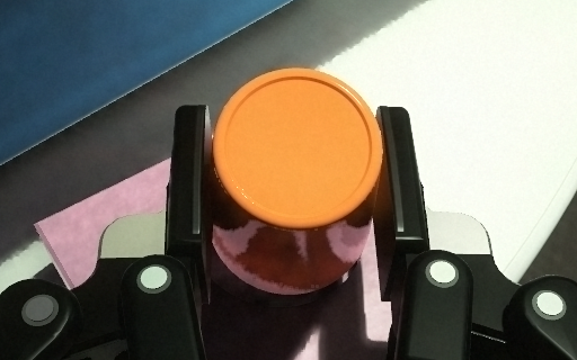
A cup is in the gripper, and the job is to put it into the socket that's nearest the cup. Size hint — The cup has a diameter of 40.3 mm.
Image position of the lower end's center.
(289, 213)
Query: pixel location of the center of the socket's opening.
(279, 226)
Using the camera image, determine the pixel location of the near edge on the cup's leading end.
(281, 294)
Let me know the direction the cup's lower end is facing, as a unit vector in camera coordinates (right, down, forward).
[-0.07, 0.22, 0.97]
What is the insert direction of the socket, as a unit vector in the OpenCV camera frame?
[-0.09, 0.49, 0.87]
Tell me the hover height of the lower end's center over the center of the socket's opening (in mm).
8 mm
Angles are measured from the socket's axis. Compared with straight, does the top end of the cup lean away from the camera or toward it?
toward
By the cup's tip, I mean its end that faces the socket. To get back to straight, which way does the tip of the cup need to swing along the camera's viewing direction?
Toward the camera
